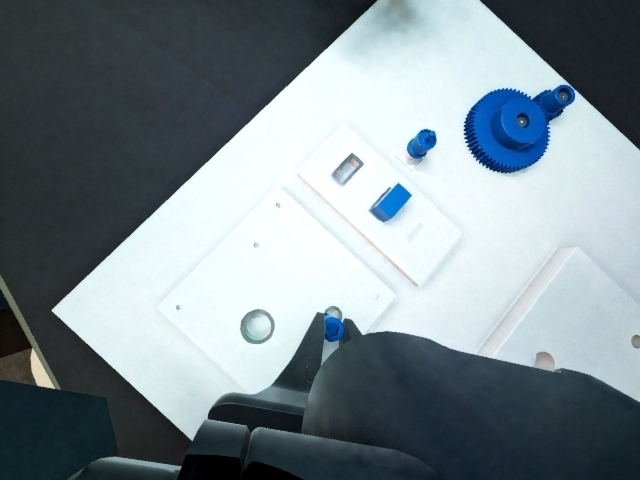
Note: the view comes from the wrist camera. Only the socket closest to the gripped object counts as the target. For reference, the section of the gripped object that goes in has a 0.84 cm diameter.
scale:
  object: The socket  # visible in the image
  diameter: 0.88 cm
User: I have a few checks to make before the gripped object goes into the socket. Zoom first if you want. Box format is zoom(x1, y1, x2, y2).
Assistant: zoom(280, 260, 380, 360)
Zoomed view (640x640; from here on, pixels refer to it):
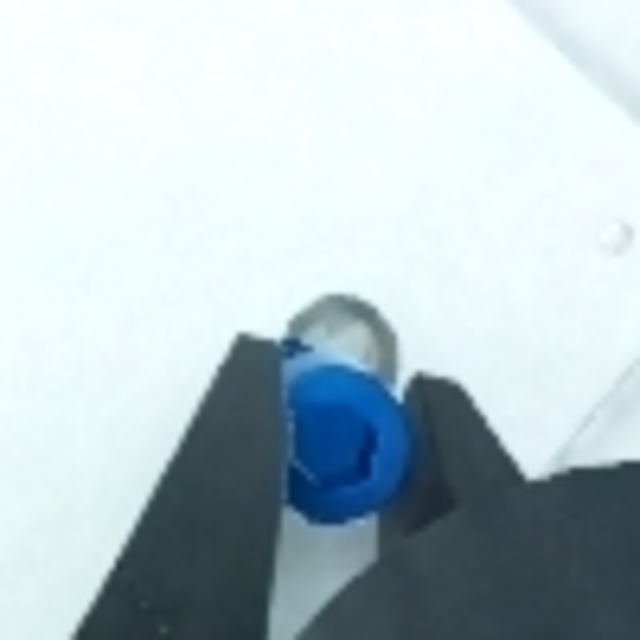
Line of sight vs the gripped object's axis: 13°
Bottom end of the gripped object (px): [287, 382]
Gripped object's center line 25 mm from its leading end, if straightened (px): [317, 450]
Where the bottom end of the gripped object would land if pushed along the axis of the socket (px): [283, 372]
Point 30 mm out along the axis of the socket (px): [386, 435]
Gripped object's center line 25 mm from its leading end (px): [331, 432]

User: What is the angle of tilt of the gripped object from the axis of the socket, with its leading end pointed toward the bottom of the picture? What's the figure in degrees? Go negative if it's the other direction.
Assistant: 3

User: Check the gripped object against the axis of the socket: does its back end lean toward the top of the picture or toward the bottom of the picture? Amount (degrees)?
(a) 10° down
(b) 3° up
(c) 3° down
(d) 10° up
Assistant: b

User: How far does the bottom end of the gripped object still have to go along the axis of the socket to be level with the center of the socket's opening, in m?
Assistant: Can't tell exactly from nearly end-on: about 0.000 to 0.014 m. A side view would settle it.
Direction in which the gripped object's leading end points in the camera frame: [-0.13, 0.14, 0.98]
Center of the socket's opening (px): [339, 358]

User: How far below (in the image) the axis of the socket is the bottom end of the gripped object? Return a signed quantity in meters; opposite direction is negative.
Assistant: 0.001

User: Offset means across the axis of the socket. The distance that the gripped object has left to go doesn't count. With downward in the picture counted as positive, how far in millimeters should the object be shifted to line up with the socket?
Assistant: -1 mm
